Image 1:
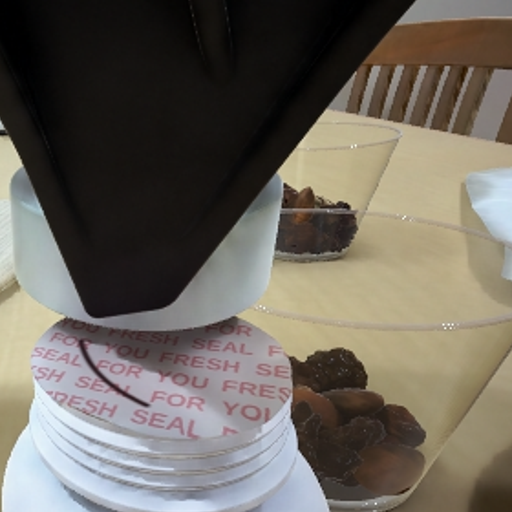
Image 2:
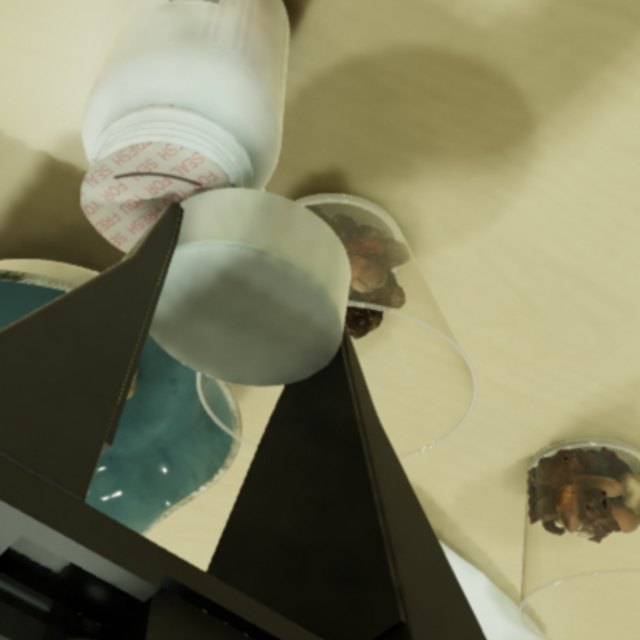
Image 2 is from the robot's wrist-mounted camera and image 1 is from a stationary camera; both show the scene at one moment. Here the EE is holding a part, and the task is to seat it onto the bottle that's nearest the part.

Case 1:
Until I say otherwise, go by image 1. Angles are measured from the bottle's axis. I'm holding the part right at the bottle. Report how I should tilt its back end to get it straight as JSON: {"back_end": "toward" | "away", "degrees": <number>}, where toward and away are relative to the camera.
{"back_end": "away", "degrees": 6}
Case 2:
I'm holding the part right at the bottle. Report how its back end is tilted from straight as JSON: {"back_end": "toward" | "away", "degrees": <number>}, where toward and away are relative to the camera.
{"back_end": "toward", "degrees": 6}
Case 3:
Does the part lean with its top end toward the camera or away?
toward
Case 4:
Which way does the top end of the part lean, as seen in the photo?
Right
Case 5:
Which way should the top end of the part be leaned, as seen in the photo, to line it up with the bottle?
Left
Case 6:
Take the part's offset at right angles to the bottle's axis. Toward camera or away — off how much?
22.4 mm away from the camera.
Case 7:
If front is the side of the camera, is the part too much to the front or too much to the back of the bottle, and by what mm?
Too much to the back, 22.4 mm.
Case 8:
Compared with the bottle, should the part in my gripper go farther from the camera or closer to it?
It should go closer to the camera.
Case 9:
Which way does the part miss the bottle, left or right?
left
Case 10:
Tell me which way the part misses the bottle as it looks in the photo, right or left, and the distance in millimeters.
Left, 3.6 millimeters
